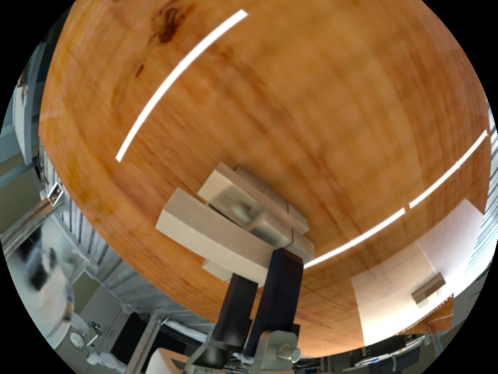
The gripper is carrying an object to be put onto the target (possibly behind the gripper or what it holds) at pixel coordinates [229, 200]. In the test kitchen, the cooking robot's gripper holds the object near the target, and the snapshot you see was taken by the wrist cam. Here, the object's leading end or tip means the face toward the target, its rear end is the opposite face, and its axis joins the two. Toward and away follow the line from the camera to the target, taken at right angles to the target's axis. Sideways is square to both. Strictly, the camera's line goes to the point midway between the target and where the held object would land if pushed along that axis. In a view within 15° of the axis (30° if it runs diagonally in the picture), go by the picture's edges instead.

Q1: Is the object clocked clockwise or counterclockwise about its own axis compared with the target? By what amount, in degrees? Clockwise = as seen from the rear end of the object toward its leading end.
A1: 1 degree clockwise
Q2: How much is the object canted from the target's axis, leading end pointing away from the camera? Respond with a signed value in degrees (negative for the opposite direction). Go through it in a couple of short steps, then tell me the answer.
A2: Leading end at (231, 235)
10 mm back along its center line: (226, 251)
If it were straight, that would be at (226, 248)
The difference has a component of 3.2 px farther from the camera
At about 1.22 px/mm, that's 3.2 / 1.22 = 2.6 mm
Its rear end leans asin(2.6 / 10) = 15° that way, so its leading end points closer to the camera
Answer: -15
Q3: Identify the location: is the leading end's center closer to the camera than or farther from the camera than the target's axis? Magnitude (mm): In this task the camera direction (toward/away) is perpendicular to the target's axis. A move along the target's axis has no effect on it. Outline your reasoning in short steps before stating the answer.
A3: Leading end at (231, 235), target at (229, 200)
Gap along the axis ≈ 24.9 mm
Pushed straight on, it lands at (240, 210)
Its miss has a component of 4.9 px farther from the camera
Scale that way ≈ 1.23 px/mm
Offset = 4.9 / 1.23 = 4.0 mm
Answer: 4.0 mm farther
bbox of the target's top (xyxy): [196, 168, 264, 228]
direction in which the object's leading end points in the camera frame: [0.22, -0.65, 0.73]
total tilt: 15 degrees
